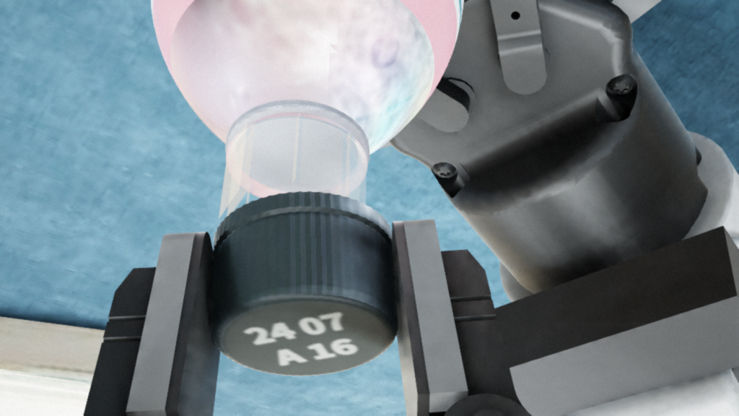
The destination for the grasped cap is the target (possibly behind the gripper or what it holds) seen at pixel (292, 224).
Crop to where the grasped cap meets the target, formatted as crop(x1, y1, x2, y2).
crop(140, 80, 460, 400)
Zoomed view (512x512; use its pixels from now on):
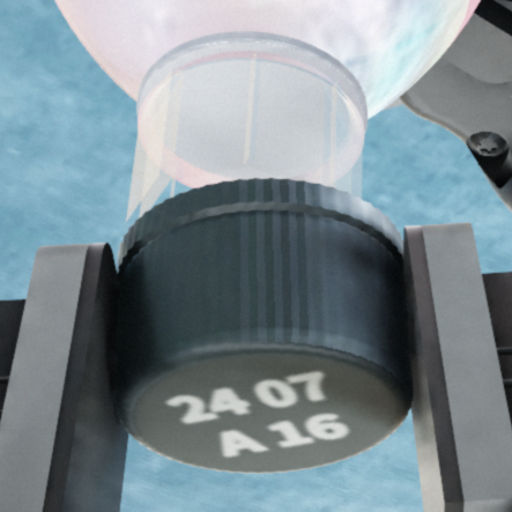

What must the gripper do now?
Tilt the grasped cap's tail end 4° to the left, pivoting on its leading end. Shift the grasped cap 2.2 mm to the left. Then guide it straight on.

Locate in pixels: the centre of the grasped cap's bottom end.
(262, 261)

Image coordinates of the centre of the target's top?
(244, 231)

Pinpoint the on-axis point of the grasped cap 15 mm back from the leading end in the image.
(265, 384)

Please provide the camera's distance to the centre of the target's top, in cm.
15.2 cm

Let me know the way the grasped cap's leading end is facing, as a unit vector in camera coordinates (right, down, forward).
[-0.06, -0.82, 0.57]

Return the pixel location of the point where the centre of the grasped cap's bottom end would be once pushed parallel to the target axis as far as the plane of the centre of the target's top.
(264, 230)
